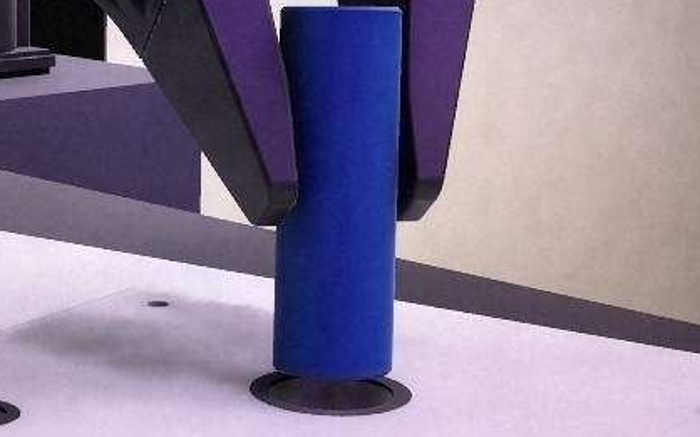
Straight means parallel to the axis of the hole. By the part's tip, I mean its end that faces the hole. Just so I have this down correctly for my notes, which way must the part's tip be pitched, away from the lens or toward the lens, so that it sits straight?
Away
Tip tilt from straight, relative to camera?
6.3° toward the camera.
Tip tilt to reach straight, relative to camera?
6.3° away from the camera.
